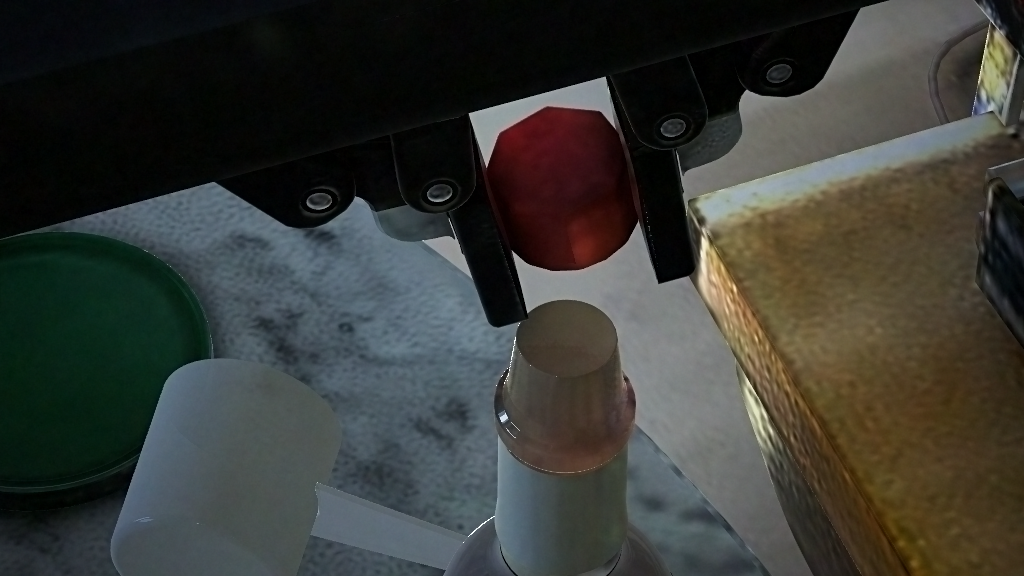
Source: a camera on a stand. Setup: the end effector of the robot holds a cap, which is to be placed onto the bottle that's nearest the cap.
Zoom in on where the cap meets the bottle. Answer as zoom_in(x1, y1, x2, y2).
zoom_in(390, 120, 790, 520)
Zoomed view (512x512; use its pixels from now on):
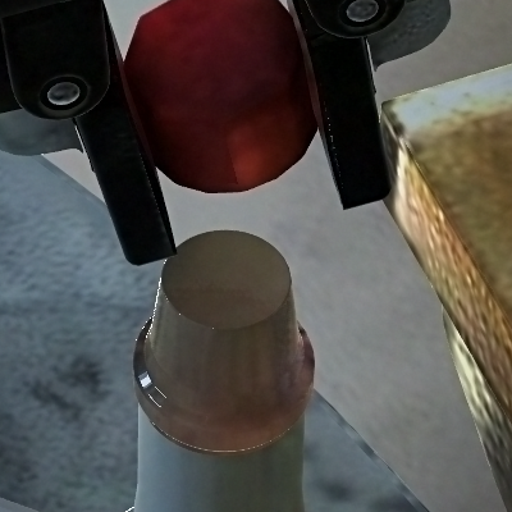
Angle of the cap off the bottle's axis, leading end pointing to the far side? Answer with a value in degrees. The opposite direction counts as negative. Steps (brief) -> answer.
Leading end at [230, 120]
10 mm back along its center line: [218, 73]
If it were straight, that would be at [232, 69]
The difference has a component of 4.0 px to the near side
At about 5.53 px/mm, that's 4.0 / 5.53 = 0.7 mm
Its rear end leans asin(0.7 / 10) = 4° that way, so its leading end points to the far side
So: +4
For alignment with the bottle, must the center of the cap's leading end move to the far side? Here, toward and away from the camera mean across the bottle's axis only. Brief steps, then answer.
Leading end at [230, 120], bottle at [226, 278]
Gap along the axis ≈ 24.7 mm
Pushed straight on, it lands at [226, 239]
Its miss has a component of 39.1 px to the far side
Scale that way ≈ 5.5 px/mm
Offset = 39.1 / 5.5 = 7.1 mm
So: No
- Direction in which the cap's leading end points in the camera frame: [0.18, 0.59, 0.79]
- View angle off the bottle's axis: 40°
